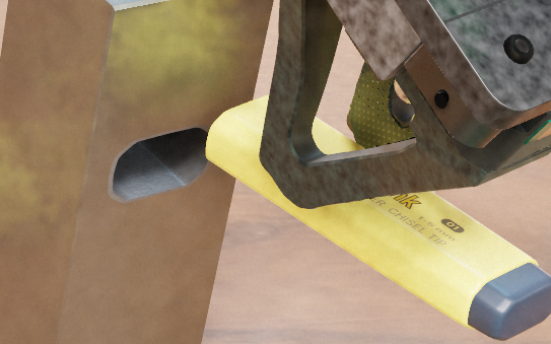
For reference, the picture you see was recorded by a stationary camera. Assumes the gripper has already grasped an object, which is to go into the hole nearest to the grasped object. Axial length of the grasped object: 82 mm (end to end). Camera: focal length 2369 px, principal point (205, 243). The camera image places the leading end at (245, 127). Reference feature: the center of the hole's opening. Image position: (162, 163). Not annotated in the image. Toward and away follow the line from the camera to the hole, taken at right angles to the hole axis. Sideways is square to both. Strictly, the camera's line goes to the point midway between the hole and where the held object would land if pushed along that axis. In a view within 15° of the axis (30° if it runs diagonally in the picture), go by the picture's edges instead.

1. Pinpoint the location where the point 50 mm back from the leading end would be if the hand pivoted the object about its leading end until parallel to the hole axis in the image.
(387, 251)
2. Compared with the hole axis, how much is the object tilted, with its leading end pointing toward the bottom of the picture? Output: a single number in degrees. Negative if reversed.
7
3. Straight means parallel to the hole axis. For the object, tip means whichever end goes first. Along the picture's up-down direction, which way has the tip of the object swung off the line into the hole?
Downward
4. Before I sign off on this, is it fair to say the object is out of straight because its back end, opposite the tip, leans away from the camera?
Yes
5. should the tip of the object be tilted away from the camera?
yes
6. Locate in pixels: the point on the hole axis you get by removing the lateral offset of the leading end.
(191, 190)
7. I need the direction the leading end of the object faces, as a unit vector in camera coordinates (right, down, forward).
[-0.68, -0.48, 0.56]
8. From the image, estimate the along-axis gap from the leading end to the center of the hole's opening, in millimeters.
11.5 mm
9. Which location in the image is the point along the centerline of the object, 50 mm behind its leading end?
(412, 235)
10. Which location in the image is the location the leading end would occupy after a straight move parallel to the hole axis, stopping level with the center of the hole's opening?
(215, 100)
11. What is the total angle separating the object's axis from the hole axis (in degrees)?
8 degrees
